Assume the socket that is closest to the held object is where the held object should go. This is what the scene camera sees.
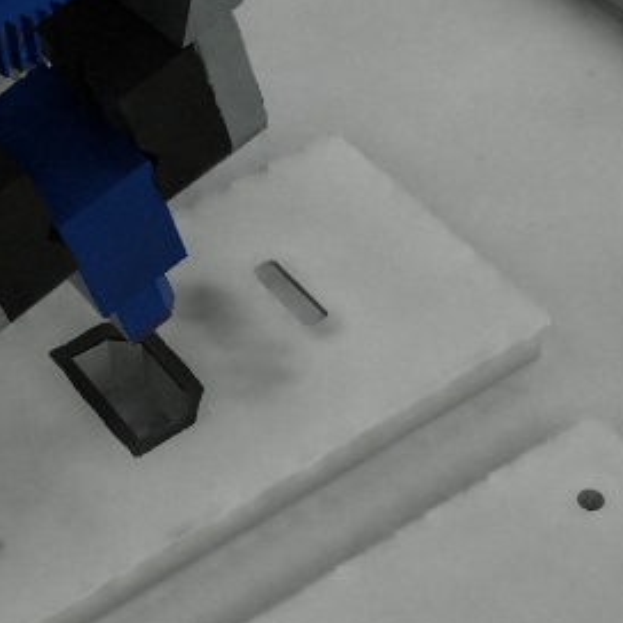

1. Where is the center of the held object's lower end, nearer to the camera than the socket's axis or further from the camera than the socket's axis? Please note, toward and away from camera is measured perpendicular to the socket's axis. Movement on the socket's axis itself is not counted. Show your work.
Bottom at (121, 286), socket at (133, 380)
Gap along the axis ≈ 23.1 mm
Pushed straight in, it lands at (133, 402)
Its miss has a component of 21.9 px nearer to the camera
Scale that way ≈ 5.55 px/mm
Offset = 21.9 / 5.55 = 3.9 mm
Answer: Nearer
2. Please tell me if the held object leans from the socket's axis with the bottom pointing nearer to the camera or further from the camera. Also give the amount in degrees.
6 degrees further
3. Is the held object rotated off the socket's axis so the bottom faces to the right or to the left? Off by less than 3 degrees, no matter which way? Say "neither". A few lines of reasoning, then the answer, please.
Bottom at (121, 286)
20 mm back along its center line: (70, 183)
If it were straight, that would be at (108, 162)
The difference has a component of 40.4 px to the left
At about 8.95 px/mm, that's 40.4 / 8.95 = 4.5 mm
Its top leans asin(4.5 / 20) = 13° that way, so its bottom points to the right
Answer: Right
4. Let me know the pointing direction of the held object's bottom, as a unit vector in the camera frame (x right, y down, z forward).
[0.29, 0.42, 0.86]
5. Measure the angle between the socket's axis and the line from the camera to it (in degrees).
40
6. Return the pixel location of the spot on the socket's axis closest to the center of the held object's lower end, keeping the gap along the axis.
(121, 263)
